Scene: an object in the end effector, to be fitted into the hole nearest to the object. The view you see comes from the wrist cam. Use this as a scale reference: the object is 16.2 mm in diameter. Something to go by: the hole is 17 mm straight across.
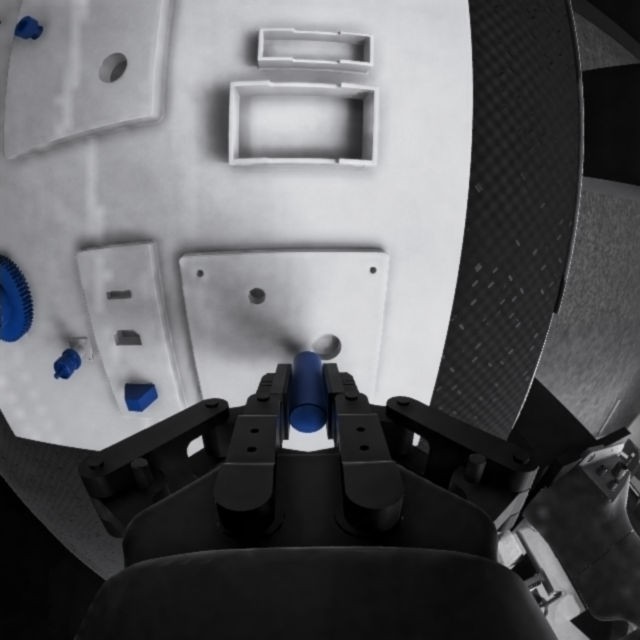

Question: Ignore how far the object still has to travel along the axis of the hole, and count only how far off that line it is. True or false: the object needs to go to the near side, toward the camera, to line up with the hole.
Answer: True

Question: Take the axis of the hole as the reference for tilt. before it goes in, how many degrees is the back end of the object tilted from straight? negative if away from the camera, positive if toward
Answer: +5°

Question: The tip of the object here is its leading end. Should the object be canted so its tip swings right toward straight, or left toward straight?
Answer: Left
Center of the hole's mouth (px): (326, 347)
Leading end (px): (307, 363)
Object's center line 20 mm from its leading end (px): (307, 383)
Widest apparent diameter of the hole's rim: 30 px
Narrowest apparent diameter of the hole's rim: 26 px
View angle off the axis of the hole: 31 degrees
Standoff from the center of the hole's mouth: 8.9 mm
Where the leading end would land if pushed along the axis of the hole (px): (305, 355)
